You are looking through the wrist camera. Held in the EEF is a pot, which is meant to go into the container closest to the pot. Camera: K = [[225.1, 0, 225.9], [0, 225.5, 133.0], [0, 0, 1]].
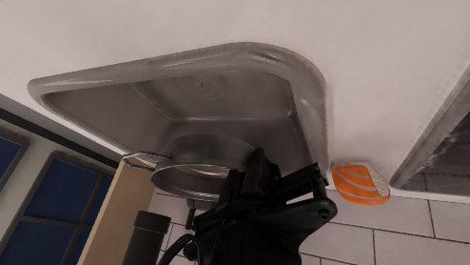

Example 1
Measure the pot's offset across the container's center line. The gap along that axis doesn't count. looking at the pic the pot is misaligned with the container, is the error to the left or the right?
to the right
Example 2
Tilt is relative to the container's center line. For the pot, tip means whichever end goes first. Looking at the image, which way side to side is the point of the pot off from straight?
Left
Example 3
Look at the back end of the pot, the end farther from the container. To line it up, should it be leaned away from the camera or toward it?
Away
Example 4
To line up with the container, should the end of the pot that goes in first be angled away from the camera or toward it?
toward
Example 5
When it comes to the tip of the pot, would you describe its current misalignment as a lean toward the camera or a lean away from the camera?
Away
